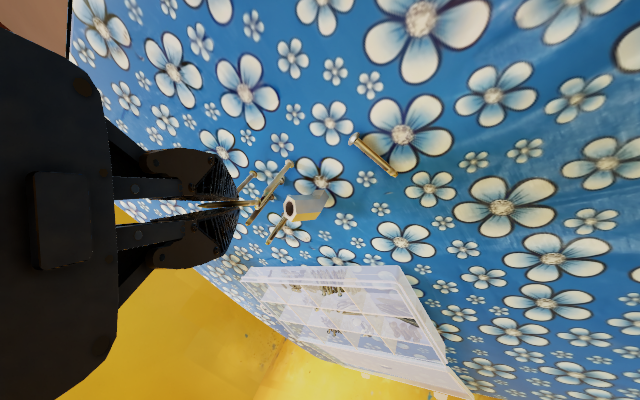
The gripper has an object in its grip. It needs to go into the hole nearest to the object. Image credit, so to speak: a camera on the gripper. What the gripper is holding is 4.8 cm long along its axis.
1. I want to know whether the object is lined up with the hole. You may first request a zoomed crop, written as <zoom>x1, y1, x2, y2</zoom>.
<zoom>200, 160, 300, 260</zoom>
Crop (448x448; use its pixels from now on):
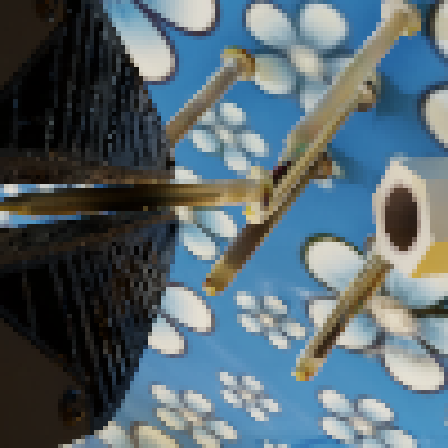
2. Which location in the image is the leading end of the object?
[270, 189]
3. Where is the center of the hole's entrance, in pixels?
[401, 218]
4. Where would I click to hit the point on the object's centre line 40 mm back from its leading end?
[40, 203]
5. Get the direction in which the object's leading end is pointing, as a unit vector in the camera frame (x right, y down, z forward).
[0.83, -0.05, 0.56]
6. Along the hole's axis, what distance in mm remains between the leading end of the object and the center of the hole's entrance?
27.0 mm
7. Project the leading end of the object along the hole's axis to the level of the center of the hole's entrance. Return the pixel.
[395, 183]
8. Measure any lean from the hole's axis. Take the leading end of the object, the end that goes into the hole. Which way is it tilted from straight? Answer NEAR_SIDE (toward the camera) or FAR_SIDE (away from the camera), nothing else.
NEAR_SIDE
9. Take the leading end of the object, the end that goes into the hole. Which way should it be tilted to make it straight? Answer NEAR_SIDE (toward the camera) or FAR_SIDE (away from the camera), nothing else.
FAR_SIDE
